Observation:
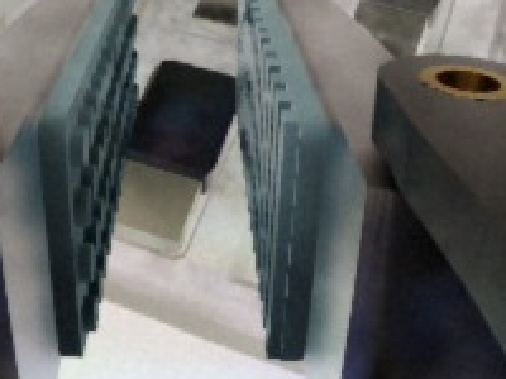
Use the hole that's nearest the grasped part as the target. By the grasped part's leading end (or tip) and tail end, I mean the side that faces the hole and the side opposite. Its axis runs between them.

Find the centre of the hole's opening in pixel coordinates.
(167, 146)
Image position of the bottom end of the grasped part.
(173, 163)
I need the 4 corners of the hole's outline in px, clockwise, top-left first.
(158, 45), (261, 71), (179, 262), (72, 223)
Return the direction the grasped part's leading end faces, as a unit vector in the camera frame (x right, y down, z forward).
[-0.01, 0.52, 0.85]
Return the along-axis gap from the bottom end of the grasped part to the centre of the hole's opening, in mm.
4.9 mm
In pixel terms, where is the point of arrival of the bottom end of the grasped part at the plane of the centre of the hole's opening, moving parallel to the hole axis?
(181, 176)
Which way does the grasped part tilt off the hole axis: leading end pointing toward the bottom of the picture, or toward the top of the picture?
down
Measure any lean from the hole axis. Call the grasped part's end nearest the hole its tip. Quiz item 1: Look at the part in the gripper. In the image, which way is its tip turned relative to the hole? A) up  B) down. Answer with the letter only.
B
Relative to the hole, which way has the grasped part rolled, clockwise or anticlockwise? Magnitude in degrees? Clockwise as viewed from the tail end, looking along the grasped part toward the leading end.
anticlockwise, 6 degrees
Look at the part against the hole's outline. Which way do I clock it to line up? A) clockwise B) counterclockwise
A
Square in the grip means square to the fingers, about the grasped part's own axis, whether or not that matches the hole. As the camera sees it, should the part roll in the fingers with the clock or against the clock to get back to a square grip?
against the clock
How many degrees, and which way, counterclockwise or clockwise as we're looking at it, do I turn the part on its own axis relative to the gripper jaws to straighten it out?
18 degrees counterclockwise
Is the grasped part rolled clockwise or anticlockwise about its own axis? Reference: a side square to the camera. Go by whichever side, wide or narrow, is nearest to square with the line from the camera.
clockwise
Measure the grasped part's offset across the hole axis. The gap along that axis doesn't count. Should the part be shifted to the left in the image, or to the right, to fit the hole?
It should be shifted to the left.
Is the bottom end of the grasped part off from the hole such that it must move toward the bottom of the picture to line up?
no
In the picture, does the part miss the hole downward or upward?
It misses downward in the picture.
